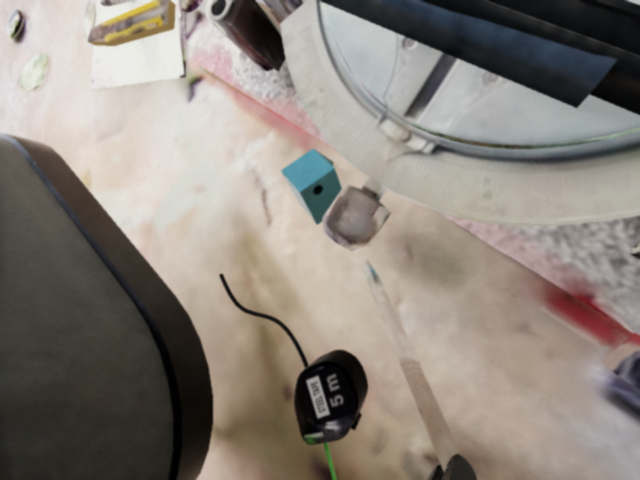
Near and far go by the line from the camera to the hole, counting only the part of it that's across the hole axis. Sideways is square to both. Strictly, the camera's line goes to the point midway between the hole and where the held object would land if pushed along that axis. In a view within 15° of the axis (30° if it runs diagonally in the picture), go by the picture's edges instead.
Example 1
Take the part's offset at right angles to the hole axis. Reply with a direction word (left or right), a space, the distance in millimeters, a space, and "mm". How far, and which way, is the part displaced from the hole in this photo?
left 10 mm

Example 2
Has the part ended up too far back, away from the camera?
Yes

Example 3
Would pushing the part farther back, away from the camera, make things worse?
Yes

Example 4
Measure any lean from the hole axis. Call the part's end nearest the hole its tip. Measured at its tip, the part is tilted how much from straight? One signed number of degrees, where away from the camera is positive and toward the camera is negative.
+22.0°

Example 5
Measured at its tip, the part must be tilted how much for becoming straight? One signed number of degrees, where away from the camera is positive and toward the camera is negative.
-22.0°

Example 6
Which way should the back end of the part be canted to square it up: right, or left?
It should be canted right.

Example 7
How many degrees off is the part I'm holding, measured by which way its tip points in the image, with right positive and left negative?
11.0°

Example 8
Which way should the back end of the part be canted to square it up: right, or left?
It should be canted right.
